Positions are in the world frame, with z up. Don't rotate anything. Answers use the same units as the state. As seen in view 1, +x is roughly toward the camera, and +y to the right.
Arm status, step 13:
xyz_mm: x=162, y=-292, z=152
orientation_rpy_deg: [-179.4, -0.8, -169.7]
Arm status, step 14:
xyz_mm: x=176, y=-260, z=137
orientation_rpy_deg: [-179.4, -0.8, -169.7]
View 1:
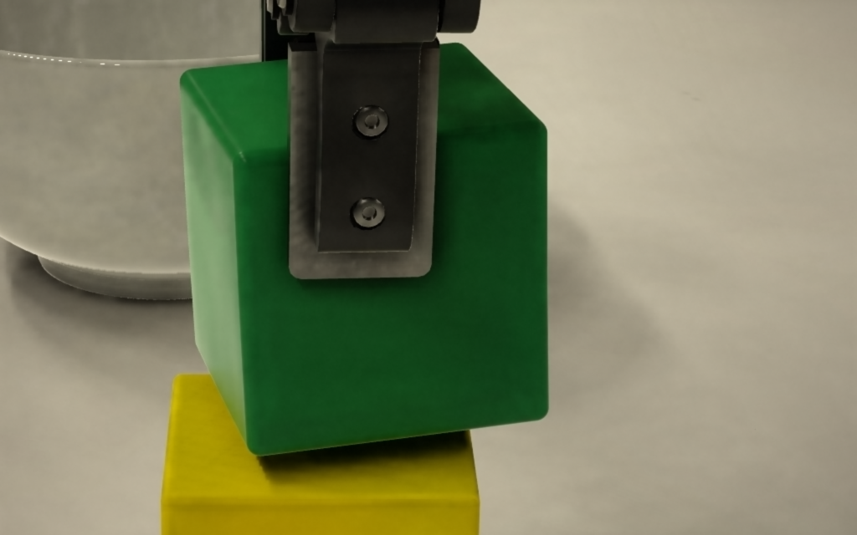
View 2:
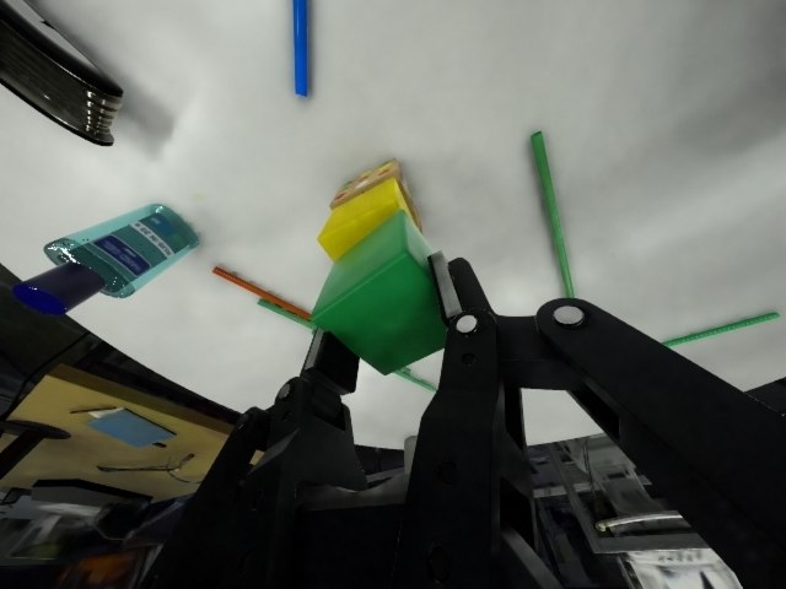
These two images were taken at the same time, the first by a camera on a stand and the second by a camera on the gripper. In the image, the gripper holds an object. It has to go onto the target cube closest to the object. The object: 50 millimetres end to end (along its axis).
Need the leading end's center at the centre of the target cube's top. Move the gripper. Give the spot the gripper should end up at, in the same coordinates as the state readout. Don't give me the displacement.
x=184, y=-267, z=132
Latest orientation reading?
[-179.4, -0.8, -169.7]
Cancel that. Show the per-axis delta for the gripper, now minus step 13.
x=14, y=32, z=-15
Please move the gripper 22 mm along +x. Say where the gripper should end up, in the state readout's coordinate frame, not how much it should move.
x=198, y=-260, z=137
